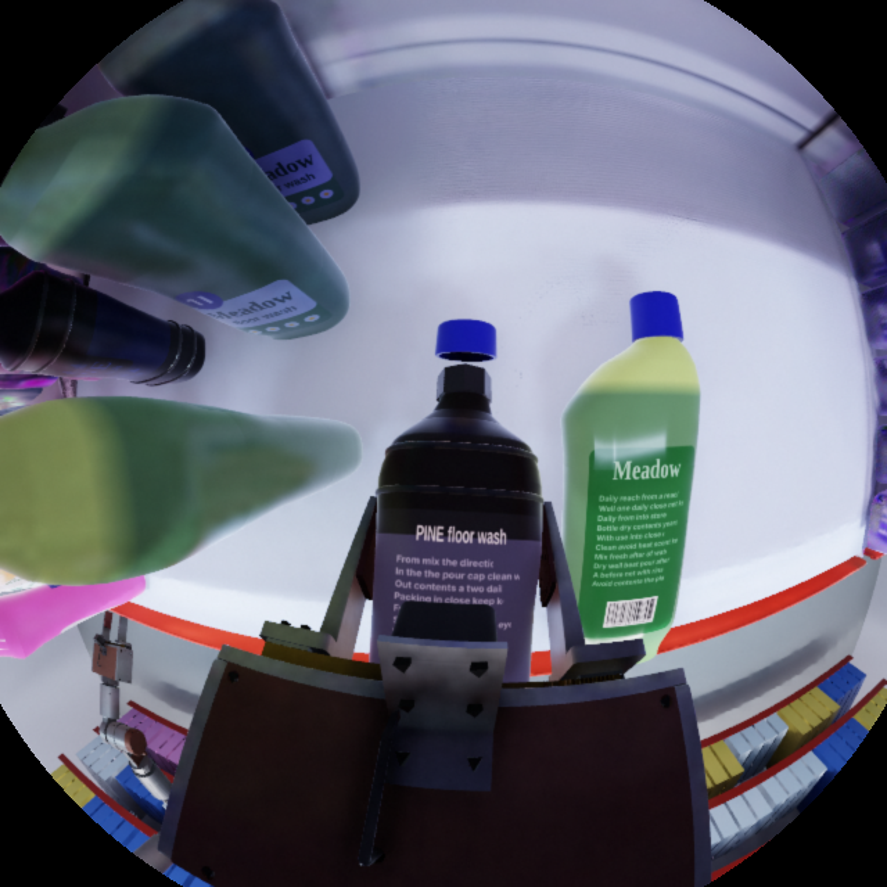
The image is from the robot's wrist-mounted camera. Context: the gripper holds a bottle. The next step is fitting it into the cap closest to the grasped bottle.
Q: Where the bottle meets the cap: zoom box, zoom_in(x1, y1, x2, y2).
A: zoom_in(320, 310, 560, 550)
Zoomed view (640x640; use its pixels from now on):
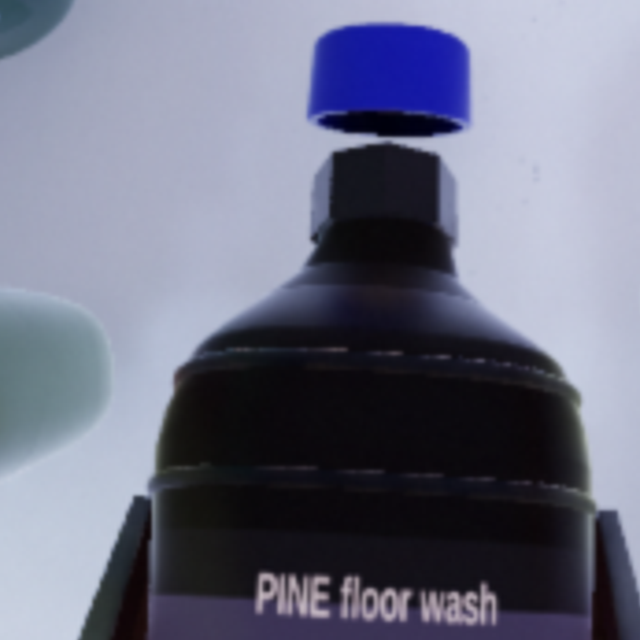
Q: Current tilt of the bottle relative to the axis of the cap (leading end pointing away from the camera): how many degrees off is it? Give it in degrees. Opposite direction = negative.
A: 23
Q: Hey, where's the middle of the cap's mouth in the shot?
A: [389, 124]
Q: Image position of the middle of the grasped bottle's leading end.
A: [385, 178]
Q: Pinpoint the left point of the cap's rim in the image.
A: [316, 122]
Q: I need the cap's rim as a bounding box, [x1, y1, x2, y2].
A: [316, 111, 461, 136]
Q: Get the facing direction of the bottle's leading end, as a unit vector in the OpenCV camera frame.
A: [0.06, -0.95, 0.32]
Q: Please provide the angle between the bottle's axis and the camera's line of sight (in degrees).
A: 61
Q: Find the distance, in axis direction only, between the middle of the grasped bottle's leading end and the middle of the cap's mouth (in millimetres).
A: 11.3
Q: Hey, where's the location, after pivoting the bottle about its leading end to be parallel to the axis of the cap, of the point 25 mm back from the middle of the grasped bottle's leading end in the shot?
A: [379, 309]
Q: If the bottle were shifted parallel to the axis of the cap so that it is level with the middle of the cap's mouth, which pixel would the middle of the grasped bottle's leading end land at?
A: [387, 120]
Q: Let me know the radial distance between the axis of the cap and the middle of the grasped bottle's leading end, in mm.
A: 5.2
